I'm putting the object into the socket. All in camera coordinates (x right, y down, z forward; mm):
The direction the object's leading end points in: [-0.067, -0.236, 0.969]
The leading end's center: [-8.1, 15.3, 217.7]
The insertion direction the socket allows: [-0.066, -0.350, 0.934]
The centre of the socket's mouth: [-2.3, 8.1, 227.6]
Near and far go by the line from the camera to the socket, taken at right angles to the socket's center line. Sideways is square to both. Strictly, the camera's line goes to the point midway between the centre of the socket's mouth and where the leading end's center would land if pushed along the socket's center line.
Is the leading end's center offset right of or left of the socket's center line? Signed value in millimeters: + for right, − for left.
-7
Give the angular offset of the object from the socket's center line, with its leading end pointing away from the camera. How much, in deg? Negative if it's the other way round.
7
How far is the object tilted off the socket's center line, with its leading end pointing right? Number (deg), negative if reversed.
-1
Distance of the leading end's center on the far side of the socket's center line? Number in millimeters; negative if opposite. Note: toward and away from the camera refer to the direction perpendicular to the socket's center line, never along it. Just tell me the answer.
3
